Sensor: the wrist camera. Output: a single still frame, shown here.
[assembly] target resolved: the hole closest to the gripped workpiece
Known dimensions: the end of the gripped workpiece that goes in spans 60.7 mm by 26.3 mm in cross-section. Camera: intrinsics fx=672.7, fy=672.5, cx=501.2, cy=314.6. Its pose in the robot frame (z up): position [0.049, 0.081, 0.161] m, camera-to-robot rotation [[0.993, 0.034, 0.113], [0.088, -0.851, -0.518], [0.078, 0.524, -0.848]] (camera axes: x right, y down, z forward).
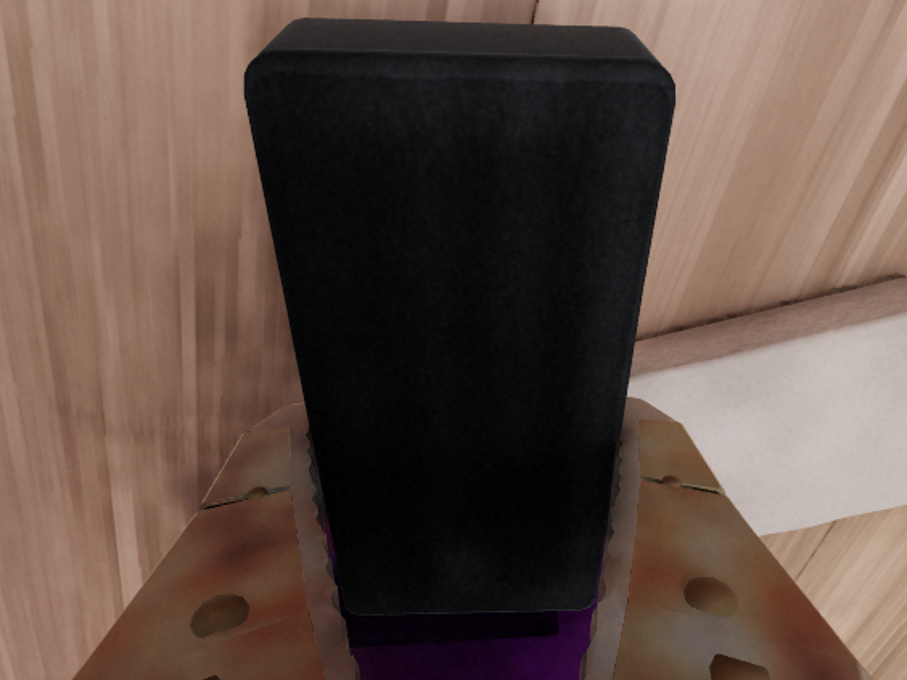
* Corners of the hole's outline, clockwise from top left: [321, 555], [545, 543], [560, 635], [303, 650]
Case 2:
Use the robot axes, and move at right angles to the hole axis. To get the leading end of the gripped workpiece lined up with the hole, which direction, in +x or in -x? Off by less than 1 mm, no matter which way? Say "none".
-x
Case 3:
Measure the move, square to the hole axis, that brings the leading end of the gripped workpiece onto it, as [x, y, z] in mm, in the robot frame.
[-9.9, -0.8, 2.0]
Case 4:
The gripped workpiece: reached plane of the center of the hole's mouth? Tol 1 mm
No
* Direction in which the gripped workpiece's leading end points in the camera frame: [-0.02, 0.82, 0.57]
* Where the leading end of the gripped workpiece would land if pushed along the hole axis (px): [472, 584]
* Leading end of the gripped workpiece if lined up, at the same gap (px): [433, 578]
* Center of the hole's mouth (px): [434, 593]
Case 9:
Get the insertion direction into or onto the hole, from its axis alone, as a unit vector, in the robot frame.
[0.08, -1.00, 0.00]
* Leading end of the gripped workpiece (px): [471, 569]
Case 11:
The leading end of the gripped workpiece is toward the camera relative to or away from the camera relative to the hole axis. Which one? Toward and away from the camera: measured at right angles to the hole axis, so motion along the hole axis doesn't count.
Away
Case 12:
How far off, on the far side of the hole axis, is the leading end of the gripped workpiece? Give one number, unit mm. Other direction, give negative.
2
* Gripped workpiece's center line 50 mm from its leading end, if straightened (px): [469, 421]
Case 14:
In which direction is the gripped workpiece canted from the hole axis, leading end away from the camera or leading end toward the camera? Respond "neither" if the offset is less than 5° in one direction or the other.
neither
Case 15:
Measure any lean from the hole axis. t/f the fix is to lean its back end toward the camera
false
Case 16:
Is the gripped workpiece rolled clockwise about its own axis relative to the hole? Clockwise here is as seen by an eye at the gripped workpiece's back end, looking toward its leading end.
Yes
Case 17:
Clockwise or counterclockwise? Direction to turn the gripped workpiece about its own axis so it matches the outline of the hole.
Counterclockwise
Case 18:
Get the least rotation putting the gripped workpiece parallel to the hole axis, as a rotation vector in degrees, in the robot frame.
[-3, 0, 0]
